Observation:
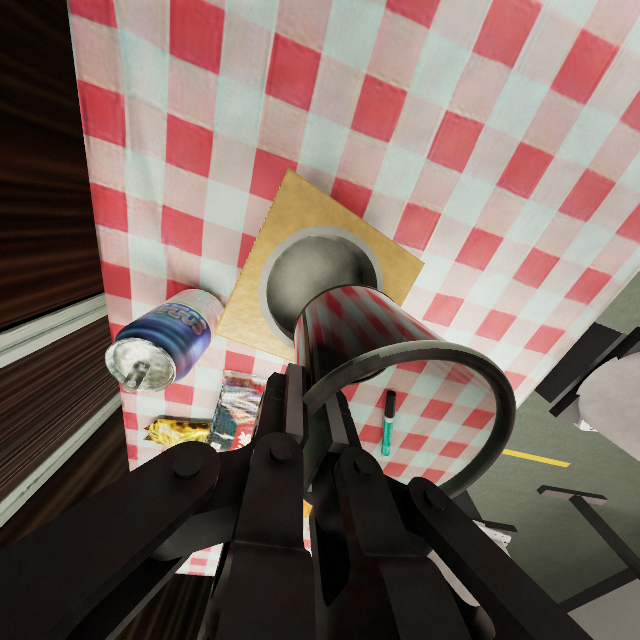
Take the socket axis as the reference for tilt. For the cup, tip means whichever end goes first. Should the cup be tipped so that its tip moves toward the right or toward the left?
Its tip should move toward the left.
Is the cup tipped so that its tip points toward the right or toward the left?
Its tip points toward the right.
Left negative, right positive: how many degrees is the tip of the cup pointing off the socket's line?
10°
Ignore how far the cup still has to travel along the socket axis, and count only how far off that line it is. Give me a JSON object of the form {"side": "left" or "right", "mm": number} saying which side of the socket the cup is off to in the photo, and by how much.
{"side": "right", "mm": 14}
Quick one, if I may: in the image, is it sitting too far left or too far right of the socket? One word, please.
right
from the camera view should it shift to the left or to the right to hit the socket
to the left
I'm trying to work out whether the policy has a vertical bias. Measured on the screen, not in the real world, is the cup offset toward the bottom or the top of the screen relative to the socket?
Bottom
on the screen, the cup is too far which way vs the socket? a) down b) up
a
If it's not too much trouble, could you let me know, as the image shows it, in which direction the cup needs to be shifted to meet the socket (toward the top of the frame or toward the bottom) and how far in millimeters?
Toward the top of the frame, 31 mm
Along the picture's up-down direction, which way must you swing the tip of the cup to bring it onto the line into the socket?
Downward
